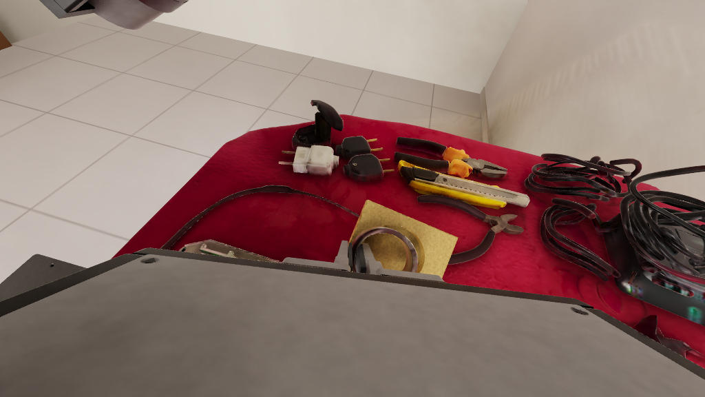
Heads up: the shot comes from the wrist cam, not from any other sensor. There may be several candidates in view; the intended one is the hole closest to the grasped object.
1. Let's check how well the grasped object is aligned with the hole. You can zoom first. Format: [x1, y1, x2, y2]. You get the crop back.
[290, 160, 470, 340]
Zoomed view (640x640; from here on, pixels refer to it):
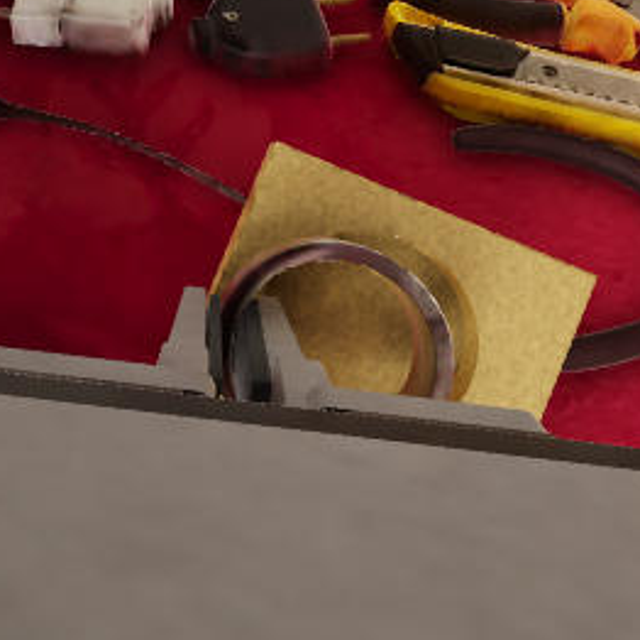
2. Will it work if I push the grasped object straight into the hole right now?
Not yet. Shift the grasped object 9.8 mm right. Then guide it straight in.
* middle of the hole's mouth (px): (367, 337)
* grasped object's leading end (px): (322, 341)
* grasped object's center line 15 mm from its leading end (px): (333, 356)
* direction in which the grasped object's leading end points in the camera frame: [-0.03, 0.03, 1.00]
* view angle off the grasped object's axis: 13°
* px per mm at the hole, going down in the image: 4.9
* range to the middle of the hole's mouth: 19.8 cm
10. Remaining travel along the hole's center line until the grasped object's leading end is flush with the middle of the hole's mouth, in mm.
Hard to tell from nearly end-on: roughly 0 to 6 mm. A side view would settle it.
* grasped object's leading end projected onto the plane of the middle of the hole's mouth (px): (320, 339)
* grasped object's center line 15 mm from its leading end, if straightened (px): (332, 356)
